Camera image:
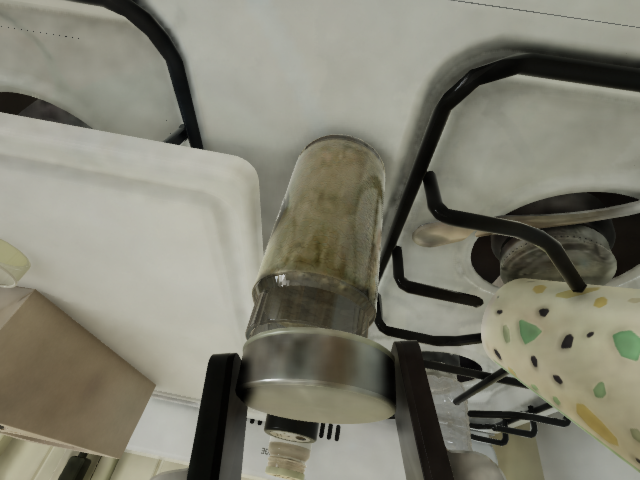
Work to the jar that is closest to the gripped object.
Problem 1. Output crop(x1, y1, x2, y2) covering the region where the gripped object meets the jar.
crop(180, 220, 440, 480)
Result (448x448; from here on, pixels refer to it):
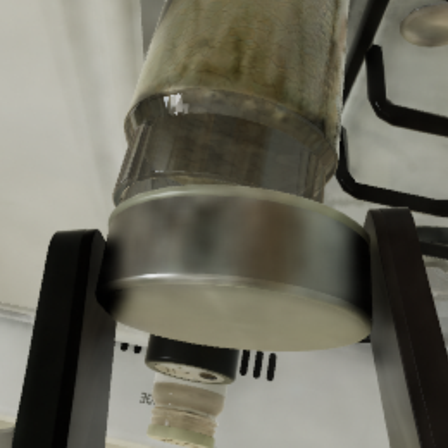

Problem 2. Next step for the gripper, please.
Swing the gripped object's rear end 4.4° left, pivoting on its leading end. Shift the gripped object 5 mm left and 3 mm away from the camera. Then push it straight on.
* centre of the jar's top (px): (214, 223)
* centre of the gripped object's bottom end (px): (239, 237)
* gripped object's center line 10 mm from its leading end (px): (233, 298)
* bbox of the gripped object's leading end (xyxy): [109, 182, 371, 277]
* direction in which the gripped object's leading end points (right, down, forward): [0.09, -0.78, 0.62]
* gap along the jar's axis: 3 mm
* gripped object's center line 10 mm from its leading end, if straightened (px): (229, 297)
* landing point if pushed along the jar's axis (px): (242, 221)
